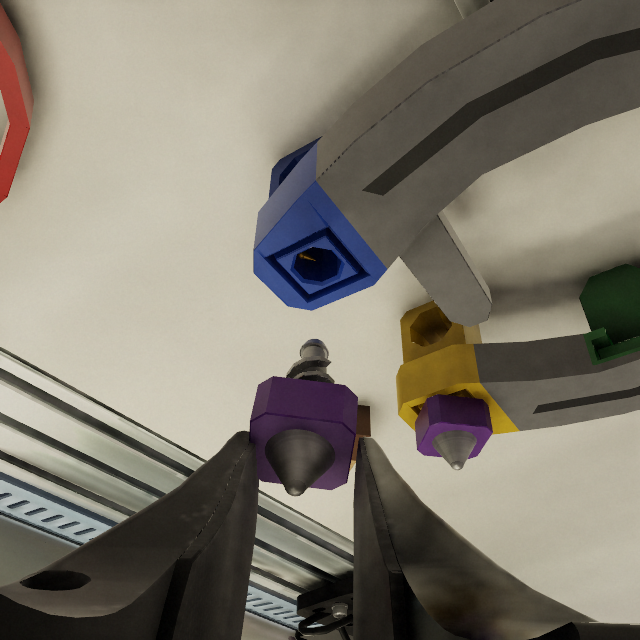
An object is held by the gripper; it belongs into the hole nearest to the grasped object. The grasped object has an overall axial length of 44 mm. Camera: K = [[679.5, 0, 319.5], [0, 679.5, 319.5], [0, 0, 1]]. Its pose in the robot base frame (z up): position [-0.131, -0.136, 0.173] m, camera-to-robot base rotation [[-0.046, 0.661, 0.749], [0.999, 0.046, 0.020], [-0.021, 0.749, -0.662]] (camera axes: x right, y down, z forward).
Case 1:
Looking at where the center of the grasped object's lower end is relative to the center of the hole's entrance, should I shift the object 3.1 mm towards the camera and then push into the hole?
Not yet. Tilt the object's back end 4 deg right and 11 deg away from the camera, pivoting on its leading end. Then make that move, and slide it straight in.

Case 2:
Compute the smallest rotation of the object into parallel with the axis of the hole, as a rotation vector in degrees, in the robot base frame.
[-4, 11, 0]

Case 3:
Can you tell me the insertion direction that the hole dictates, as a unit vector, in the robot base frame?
[0.00, 0.00, -1.00]

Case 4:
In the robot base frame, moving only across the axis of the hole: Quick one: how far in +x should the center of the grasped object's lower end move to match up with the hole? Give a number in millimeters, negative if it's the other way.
-3.1

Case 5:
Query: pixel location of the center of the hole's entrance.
(317, 266)

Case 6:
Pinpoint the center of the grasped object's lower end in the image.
(315, 346)

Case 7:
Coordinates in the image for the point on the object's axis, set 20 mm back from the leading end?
(306, 404)

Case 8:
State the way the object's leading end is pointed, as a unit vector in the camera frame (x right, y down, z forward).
[0.08, -0.61, 0.79]

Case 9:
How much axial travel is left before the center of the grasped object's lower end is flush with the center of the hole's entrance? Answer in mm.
24.5 mm

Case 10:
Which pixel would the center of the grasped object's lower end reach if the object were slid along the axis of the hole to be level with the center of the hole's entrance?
(317, 275)
